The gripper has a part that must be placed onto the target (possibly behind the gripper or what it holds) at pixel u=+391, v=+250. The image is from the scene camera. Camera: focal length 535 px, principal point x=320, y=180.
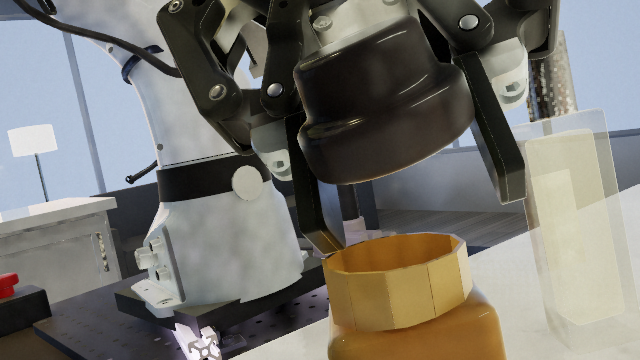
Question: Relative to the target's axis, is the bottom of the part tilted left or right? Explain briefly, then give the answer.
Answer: Bottom at x=394, y=147
30 mm back along its center line: x=351, y=44
If it were straight, that would be at x=374, y=37
The difference has a component of 23.8 px left
At about 3.85 px/mm, that's 23.8 / 3.85 = 6.2 mm
Its top leans asin(6.2 / 30) = 12° that way, so its bottom points right
Answer: right
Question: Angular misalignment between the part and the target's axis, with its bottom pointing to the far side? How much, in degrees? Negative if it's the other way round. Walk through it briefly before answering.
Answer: If it were straight, the part would be seen about 87° from end-on
It's seen about 73° from end-on
Its top leans 87 - 73 = 14° to the near side, so its bottom points to the far side
Answer: 14
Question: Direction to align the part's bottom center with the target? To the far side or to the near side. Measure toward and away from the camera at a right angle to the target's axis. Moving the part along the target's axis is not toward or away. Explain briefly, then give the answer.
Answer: Bottom at x=394, y=147, target at x=391, y=250
Gap along the axis ≈ 27.1 mm
Pushed straight on, it lands at x=411, y=243
Its miss has a component of 4.1 px to the far side
Scale that way ≈ 0.88 px/mm
Offset = 4.1 / 0.88 = 4.7 mm
Answer: near side
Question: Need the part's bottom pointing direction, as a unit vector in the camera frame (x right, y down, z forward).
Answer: [0.41, 0.86, 0.30]
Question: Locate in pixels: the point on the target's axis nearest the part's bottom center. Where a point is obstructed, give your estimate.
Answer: x=373, y=152
